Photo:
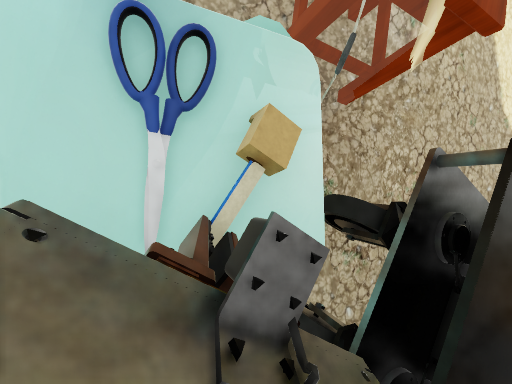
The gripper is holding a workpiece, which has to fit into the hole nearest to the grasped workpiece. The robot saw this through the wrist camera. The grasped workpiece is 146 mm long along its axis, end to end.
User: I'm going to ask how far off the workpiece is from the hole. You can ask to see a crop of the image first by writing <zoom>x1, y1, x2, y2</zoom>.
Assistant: <zoom>180, 130, 280, 230</zoom>
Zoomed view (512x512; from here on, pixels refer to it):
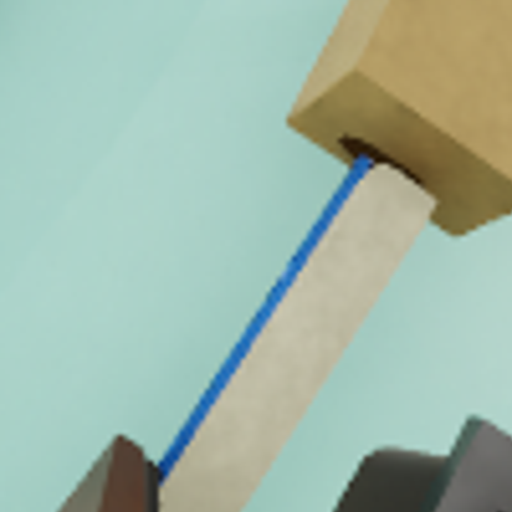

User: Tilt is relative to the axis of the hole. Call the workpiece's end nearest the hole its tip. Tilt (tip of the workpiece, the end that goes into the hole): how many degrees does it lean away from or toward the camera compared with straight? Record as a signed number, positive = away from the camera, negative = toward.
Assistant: -16°

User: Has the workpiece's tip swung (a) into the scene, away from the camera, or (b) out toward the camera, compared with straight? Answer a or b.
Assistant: b

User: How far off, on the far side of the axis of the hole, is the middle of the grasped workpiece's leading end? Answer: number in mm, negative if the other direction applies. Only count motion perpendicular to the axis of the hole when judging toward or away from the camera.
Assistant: -1.9

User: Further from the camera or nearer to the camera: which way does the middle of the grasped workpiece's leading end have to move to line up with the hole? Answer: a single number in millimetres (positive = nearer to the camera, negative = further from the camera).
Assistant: -1.9

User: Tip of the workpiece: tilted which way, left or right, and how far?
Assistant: 8° to the right

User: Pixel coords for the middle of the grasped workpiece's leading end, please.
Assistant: [401, 176]

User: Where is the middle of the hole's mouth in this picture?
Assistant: [383, 166]

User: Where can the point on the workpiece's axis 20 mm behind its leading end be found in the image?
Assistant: [323, 296]

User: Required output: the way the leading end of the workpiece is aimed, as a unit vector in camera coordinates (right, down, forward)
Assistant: [0.53, -0.84, 0.12]

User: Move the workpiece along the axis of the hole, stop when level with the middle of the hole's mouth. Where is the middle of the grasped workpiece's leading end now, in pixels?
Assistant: [404, 168]
